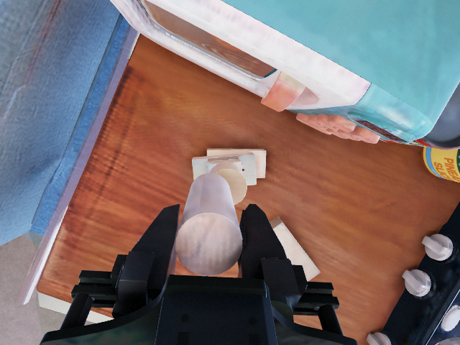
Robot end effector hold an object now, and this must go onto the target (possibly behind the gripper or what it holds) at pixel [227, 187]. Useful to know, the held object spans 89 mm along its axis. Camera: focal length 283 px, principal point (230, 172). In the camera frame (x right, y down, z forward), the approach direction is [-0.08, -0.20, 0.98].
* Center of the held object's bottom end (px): (210, 192)
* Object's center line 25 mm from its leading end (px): (209, 202)
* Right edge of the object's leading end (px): (229, 189)
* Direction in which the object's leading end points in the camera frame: [-0.06, -0.19, 0.98]
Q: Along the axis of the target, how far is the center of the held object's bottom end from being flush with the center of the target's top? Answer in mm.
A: Hard to tell at this size: probably 0 to 14 mm. A closer look would settle it.
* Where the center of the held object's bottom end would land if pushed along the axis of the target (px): (210, 191)
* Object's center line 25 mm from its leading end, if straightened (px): (210, 202)
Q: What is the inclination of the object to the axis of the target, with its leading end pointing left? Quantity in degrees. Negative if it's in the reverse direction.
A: -0.9
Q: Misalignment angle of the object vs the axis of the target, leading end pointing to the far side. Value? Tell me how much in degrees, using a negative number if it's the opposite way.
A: +0.8
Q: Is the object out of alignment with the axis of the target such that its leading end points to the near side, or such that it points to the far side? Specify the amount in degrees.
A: 0.8° to the far side
